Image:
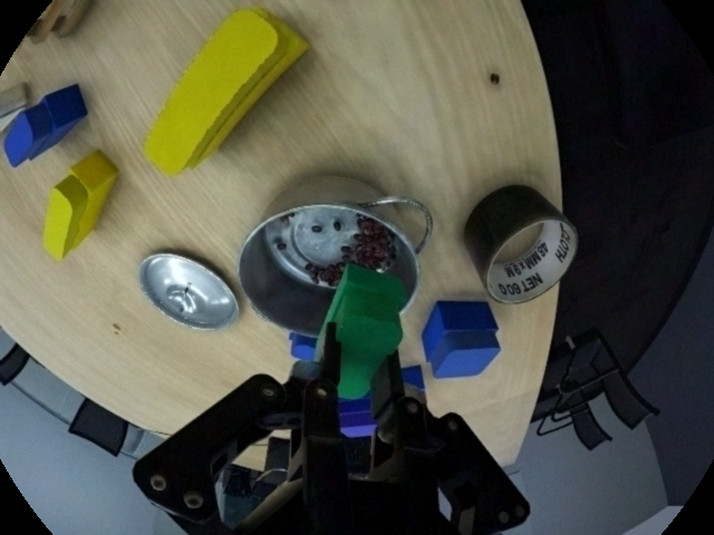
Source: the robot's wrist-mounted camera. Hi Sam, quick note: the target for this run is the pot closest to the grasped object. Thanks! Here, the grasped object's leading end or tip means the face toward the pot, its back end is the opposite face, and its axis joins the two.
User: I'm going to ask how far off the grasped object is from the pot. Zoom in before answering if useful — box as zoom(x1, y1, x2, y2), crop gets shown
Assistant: zoom(110, 10, 530, 430)
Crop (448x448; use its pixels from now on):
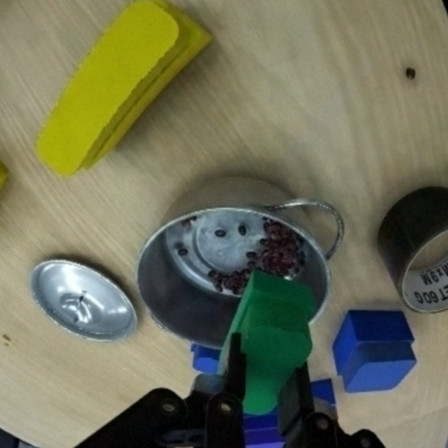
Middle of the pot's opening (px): [231, 295]
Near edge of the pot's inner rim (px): [230, 211]
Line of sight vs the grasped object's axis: 39 degrees
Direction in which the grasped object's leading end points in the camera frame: [-0.01, -0.48, 0.87]
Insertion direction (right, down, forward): [-0.03, -0.66, 0.75]
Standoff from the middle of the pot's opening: 23.4 mm
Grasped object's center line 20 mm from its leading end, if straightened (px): [262, 355]
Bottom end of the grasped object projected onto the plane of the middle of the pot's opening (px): [260, 294]
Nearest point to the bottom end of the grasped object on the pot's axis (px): [229, 326]

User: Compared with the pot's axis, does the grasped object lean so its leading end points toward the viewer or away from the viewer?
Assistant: Away

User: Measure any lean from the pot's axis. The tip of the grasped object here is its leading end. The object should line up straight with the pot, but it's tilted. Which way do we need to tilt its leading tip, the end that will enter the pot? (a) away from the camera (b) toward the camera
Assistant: b

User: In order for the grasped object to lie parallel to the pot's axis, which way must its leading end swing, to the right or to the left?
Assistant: Left

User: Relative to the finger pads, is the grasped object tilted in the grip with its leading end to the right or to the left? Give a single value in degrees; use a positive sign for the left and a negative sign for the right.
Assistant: 0

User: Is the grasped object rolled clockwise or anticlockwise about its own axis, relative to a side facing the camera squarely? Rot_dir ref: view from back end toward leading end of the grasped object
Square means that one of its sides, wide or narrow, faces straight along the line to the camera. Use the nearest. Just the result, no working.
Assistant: Clockwise
